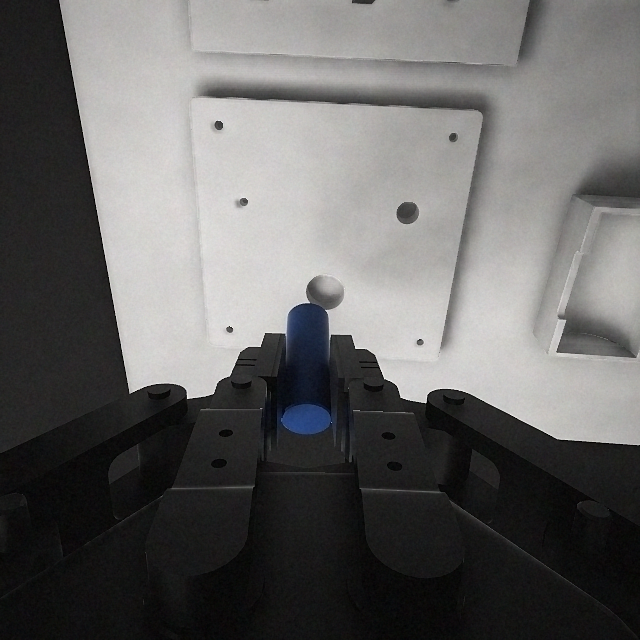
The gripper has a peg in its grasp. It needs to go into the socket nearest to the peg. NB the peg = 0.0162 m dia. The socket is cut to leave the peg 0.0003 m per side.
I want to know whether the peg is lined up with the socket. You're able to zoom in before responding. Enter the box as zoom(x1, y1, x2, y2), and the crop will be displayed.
zoom(160, 230, 370, 440)
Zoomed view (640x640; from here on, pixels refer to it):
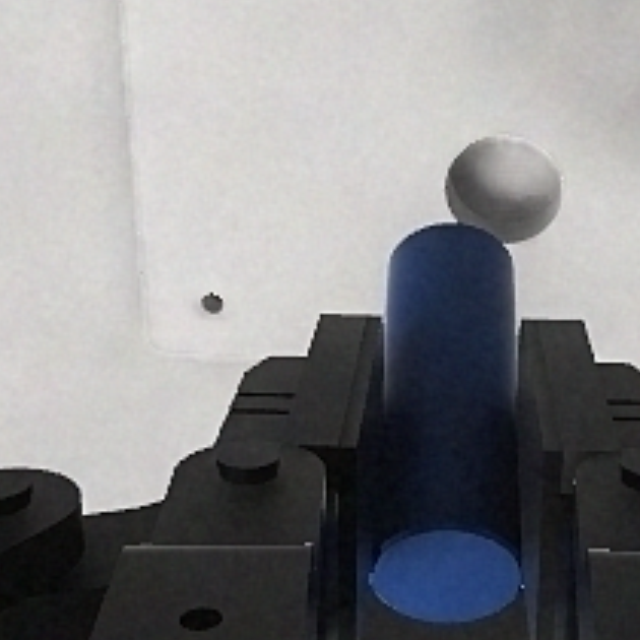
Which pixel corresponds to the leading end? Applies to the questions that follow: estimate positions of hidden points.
(451, 269)
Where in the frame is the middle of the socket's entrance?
(504, 190)
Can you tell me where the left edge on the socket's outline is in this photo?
(446, 181)
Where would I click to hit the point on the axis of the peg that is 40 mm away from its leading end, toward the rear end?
(447, 510)
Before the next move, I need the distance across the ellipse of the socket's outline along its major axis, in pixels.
117 px
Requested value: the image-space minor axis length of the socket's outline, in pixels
106 px
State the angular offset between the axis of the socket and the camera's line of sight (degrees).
24°
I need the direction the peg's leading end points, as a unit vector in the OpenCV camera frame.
[-0.01, -0.65, 0.76]
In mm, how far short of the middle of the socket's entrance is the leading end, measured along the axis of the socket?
29.5 mm
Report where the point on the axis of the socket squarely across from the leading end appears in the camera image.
(492, 283)
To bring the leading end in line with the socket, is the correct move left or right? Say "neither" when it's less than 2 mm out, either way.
Right
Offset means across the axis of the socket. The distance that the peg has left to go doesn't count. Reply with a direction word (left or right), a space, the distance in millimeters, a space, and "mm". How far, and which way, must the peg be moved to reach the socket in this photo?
right 5.5 mm
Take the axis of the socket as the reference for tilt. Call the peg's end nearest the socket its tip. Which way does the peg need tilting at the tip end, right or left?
Right
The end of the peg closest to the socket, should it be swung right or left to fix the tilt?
It should be swung right.
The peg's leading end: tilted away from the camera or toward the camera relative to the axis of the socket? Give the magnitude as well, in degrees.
Toward, 12°
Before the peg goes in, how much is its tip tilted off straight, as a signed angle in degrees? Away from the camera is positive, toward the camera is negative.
-12°
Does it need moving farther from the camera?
Yes.
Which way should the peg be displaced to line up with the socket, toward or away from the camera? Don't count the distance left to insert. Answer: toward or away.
away
